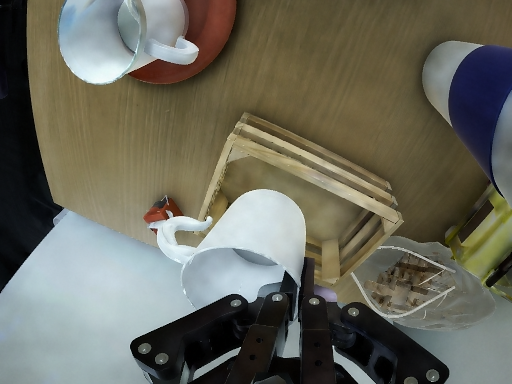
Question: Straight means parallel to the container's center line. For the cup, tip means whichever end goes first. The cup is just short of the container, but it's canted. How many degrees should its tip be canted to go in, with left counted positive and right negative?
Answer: +3°

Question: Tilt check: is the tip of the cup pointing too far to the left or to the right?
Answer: right

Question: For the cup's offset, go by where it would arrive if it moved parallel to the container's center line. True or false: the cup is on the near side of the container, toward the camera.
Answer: True

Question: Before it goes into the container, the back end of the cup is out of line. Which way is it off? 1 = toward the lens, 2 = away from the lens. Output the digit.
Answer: 1

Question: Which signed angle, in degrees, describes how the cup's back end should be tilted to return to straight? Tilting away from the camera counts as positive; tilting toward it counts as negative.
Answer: +13°

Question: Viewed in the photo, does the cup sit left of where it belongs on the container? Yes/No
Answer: Yes

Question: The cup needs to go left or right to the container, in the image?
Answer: Right

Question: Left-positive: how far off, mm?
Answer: 23.3 mm
